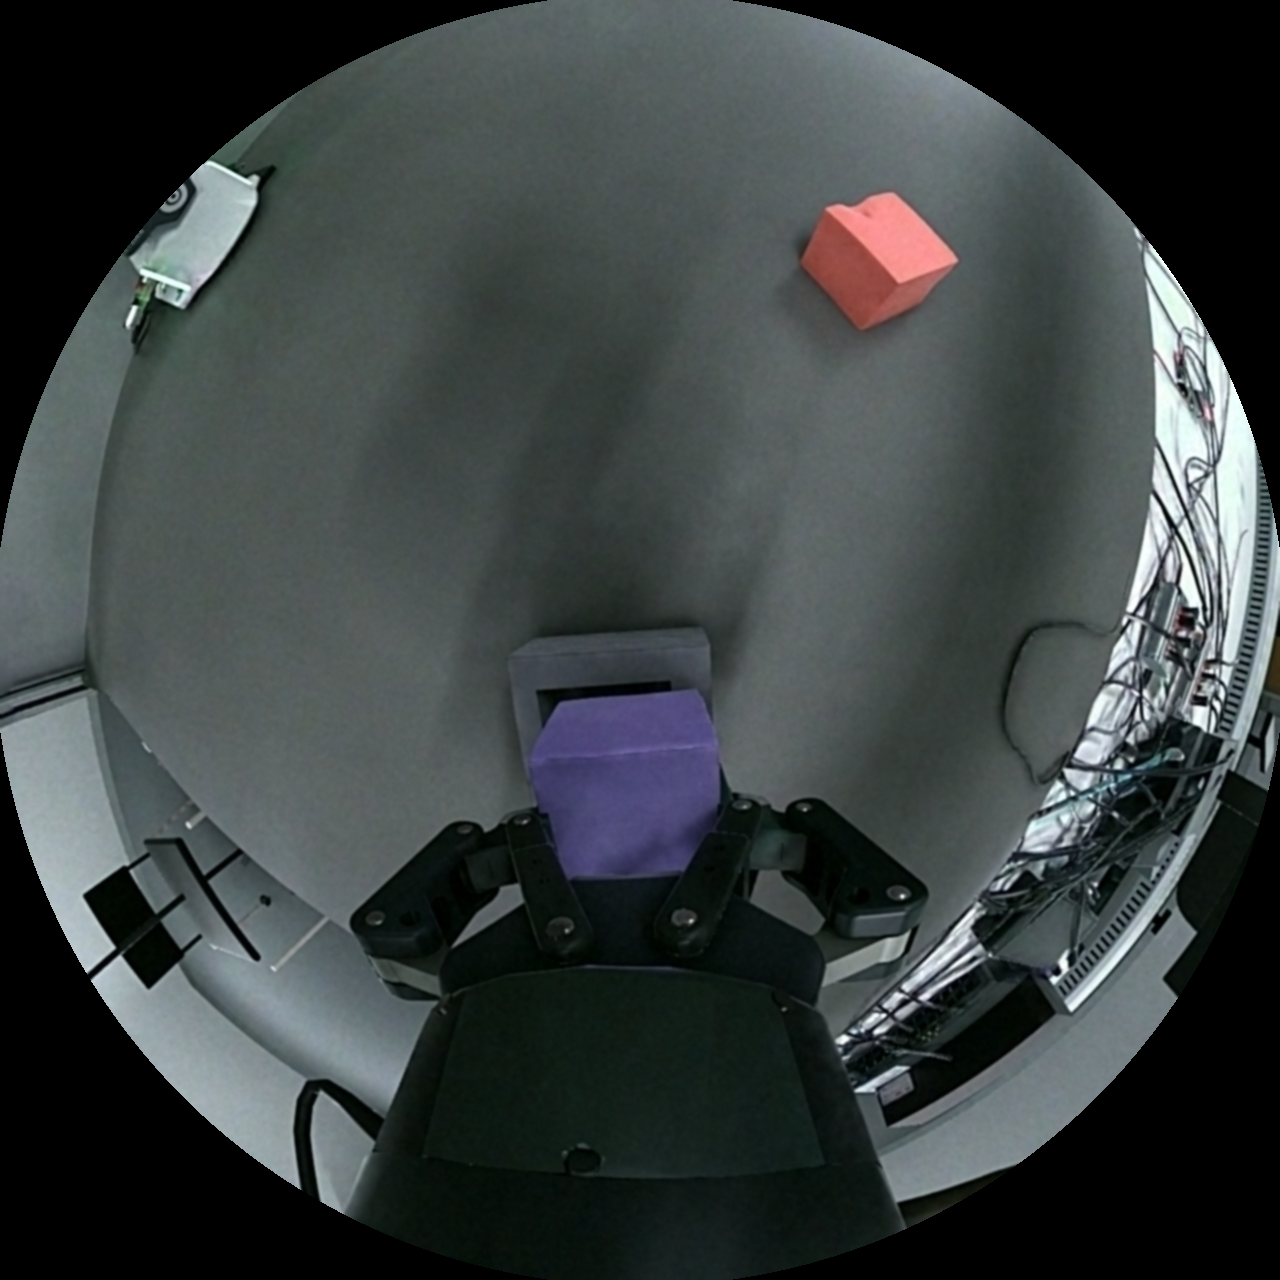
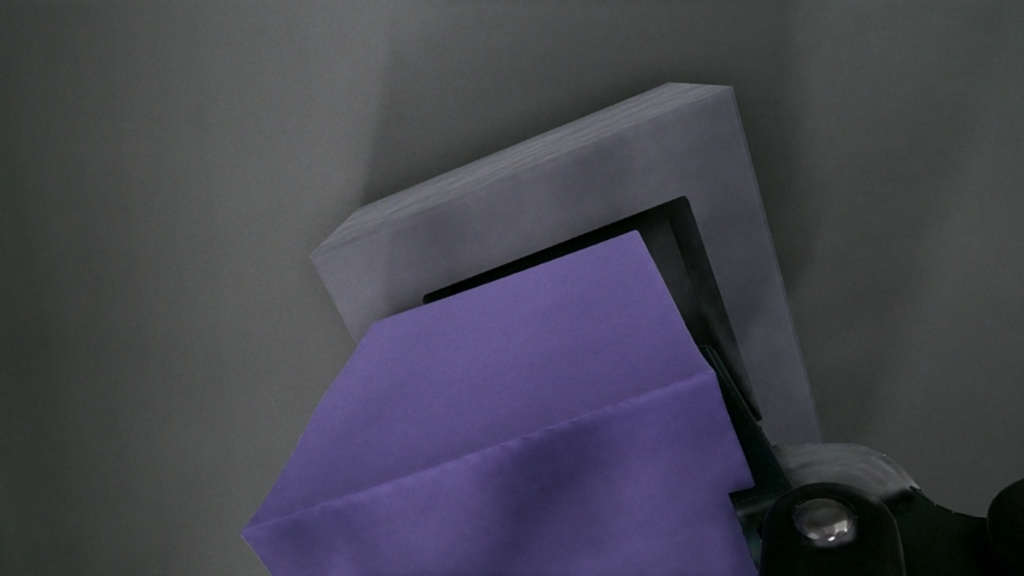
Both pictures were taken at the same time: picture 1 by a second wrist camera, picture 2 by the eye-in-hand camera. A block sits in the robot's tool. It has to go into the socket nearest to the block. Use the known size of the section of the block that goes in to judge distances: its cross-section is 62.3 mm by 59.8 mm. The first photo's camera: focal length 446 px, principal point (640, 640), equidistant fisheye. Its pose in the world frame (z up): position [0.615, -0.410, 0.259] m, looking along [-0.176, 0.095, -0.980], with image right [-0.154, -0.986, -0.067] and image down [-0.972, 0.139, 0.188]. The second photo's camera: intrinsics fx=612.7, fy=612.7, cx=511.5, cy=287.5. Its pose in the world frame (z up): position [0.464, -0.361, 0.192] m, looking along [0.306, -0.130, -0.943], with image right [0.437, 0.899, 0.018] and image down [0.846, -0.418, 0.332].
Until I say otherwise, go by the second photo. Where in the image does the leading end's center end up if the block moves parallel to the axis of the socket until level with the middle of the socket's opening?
(547, 376)

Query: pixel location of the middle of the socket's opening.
(596, 362)

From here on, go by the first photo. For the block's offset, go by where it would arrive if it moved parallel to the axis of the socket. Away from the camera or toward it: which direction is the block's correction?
Away from the camera.

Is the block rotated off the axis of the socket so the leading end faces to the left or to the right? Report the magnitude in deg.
left, 5°

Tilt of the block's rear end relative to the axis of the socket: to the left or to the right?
right

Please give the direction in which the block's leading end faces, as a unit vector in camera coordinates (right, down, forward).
[-0.02, -0.20, 0.98]

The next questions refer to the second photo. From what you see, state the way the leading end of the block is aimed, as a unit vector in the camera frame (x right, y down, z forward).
[0.07, -0.34, 0.94]

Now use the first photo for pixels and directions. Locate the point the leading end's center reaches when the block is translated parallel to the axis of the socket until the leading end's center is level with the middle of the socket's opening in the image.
(634, 746)

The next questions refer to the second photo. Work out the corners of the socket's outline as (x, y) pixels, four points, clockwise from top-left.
(419, 296), (694, 191), (763, 423), (519, 506)

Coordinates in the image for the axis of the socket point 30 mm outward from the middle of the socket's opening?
(620, 433)

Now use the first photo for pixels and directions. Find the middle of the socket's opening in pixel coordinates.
(609, 746)

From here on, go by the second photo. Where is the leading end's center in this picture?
(549, 393)

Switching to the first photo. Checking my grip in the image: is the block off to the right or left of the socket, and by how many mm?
Right, 11.6 mm

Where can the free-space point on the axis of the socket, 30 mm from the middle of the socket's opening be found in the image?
(599, 775)

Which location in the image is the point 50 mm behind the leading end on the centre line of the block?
(632, 813)

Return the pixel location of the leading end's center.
(632, 753)

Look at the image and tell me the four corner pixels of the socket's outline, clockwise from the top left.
(535, 687), (670, 680), (677, 797), (553, 799)

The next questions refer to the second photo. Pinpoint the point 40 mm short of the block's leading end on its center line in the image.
(547, 517)
